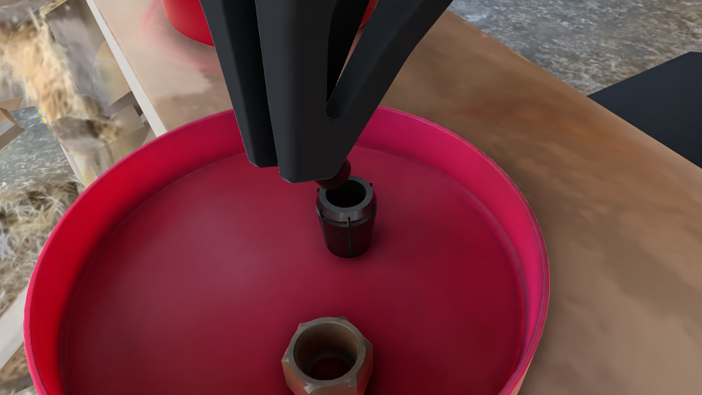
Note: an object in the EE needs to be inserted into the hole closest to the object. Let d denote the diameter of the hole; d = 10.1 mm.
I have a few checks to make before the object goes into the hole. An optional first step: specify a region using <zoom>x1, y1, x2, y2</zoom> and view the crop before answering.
<zoom>290, 120, 390, 220</zoom>
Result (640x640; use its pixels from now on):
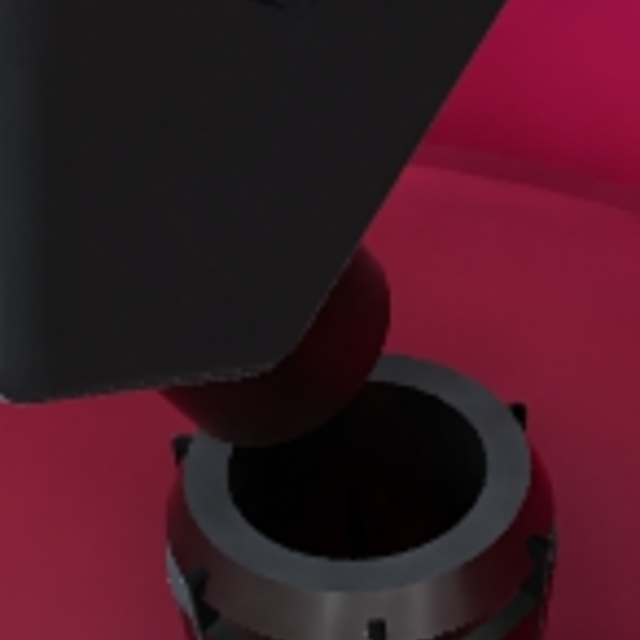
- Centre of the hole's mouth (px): (357, 468)
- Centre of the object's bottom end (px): (285, 340)
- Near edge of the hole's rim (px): (364, 561)
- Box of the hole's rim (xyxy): [226, 381, 487, 560]
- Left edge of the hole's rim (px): (225, 477)
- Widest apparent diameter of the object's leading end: 248 px
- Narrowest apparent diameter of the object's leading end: 187 px
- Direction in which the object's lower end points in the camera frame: [0.45, 0.42, 0.79]
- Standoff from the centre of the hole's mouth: 4.7 mm
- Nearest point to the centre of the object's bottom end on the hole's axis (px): (351, 379)
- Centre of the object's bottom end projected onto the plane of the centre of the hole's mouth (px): (292, 428)
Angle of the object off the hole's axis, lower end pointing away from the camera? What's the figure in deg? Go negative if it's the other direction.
+16.2
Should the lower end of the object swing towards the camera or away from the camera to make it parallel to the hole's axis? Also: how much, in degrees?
Towards, 16.2 deg
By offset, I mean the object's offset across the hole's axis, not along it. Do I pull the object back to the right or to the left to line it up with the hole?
right
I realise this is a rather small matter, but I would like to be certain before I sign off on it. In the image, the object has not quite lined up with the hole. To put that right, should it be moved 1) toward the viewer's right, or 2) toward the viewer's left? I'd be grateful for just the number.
1
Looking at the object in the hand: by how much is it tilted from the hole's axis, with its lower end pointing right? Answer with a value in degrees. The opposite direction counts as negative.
+25.9
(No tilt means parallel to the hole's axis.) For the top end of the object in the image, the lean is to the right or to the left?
left
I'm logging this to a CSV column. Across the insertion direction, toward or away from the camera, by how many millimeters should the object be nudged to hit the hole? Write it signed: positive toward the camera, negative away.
2.5
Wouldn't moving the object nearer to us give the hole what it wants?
Yes
